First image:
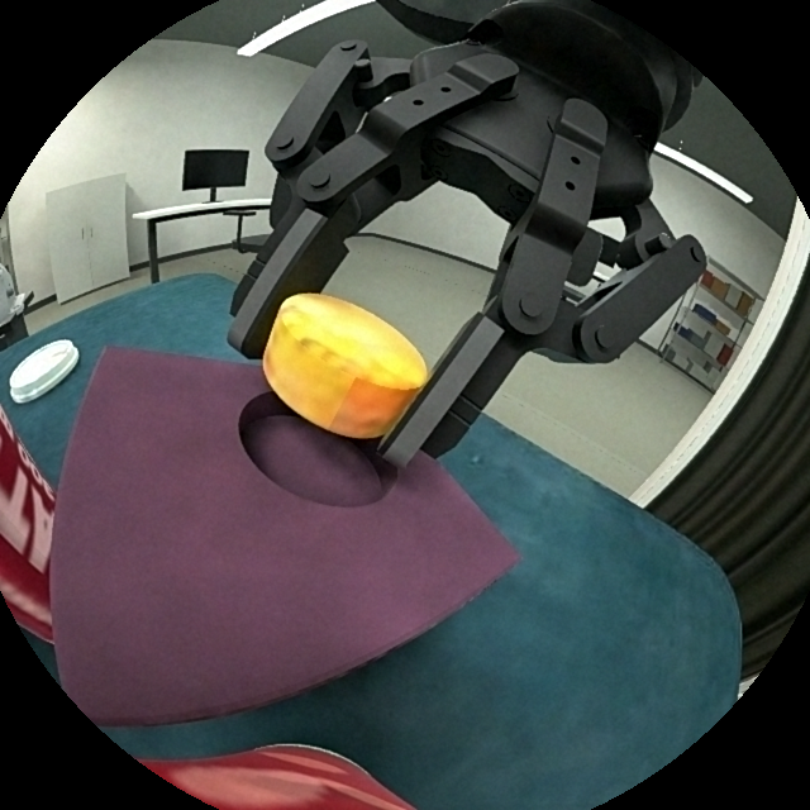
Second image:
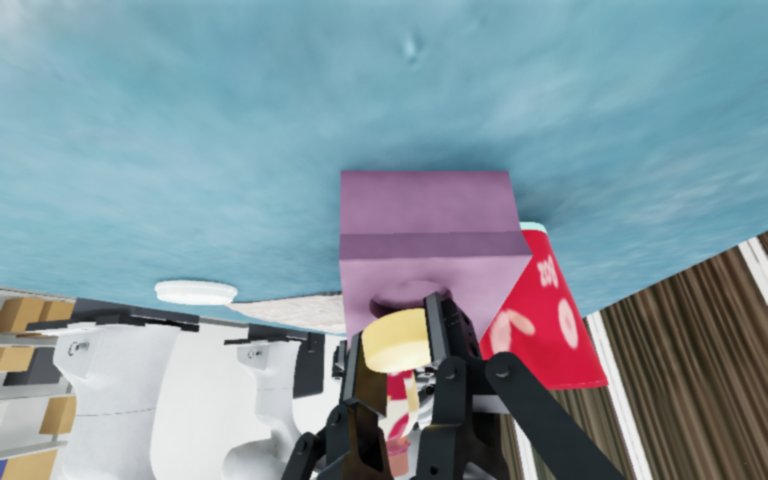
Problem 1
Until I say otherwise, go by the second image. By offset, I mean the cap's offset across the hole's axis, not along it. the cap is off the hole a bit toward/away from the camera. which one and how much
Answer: toward, 3 mm

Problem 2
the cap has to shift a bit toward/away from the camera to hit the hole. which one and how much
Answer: away, 3 mm

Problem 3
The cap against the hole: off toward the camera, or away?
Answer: toward the camera

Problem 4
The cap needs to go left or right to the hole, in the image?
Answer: Right

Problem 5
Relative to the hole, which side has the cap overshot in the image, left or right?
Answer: Left

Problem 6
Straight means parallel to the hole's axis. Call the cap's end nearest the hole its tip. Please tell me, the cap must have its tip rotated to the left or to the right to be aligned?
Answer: To the right.

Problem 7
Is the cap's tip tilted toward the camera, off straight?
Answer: Yes.
